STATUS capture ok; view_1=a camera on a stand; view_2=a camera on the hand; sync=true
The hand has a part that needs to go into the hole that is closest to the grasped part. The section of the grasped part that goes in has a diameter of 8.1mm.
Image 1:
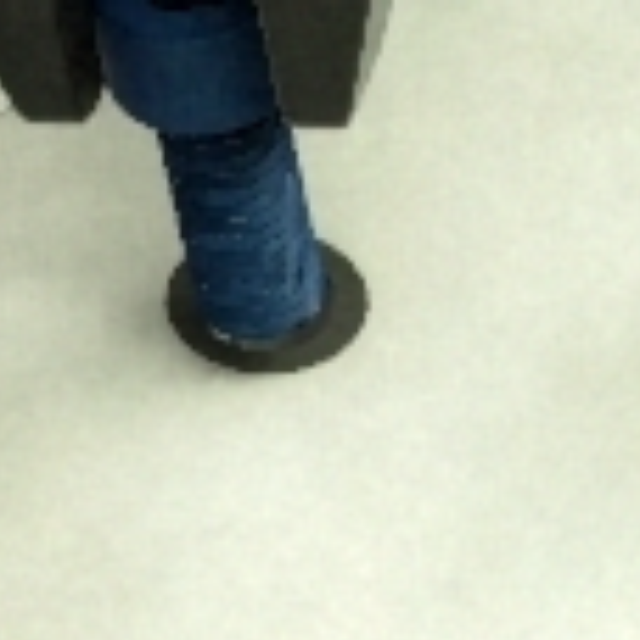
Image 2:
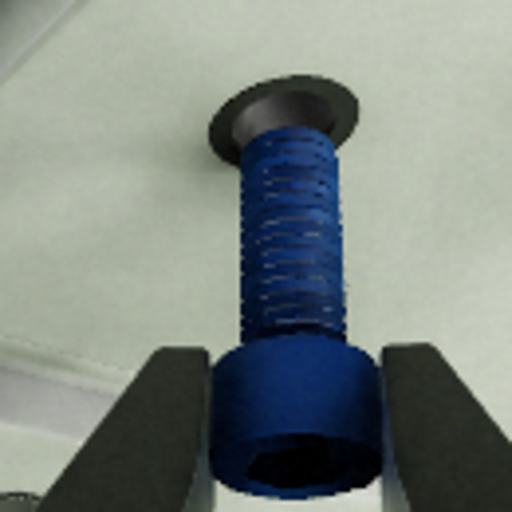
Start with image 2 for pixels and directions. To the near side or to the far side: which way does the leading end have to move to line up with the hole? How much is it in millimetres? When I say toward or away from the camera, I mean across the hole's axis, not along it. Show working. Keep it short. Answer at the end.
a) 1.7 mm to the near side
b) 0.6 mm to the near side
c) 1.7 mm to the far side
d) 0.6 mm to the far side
Image 2: leading end at (289, 155), hole at (284, 125)
Image 1: leading end at (262, 300), hole at (267, 300)
Let g be the gap along the axis, d the offset away from image 2's camera, and s the offset to the right in image 2
s ≈ -0.2 mm
In image 2 it looks 2.5 mm out along the axis: 0.8 g + 0.6 d = 2.5
In image 1 it looks 0.0 mm out along the axis: 0.69 g - 0.72 d - 0.03 s = 0.0
Solving: g = 1.8 mm, d = 1.7 mm
So: a

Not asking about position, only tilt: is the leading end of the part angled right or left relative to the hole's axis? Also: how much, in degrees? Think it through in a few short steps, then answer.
Leading end at (289, 155)
20 mm back along its center line: (294, 369)
If it were straight, that would be at (343, 363)
The difference has a component of 48.3 px left
At about 13.5 px/mm, that's 48.3 / 13.5 = 3.6 mm
Its tail end leans asin(3.6 / 20) = 10° that way, so its leading end points right
So: 10 degrees right
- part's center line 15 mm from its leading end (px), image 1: (223, 128)
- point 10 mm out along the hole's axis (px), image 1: (270, 189)
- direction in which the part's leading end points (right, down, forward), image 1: [0.15, 0.64, 0.76]
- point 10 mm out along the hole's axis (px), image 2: (309, 223)
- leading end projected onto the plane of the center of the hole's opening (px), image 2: (285, 138)
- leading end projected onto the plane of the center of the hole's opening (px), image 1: (261, 320)

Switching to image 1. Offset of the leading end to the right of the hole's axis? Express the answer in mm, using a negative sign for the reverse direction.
-0.3

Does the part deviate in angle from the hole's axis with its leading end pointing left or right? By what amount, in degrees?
10 degrees right

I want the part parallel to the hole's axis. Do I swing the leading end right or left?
left
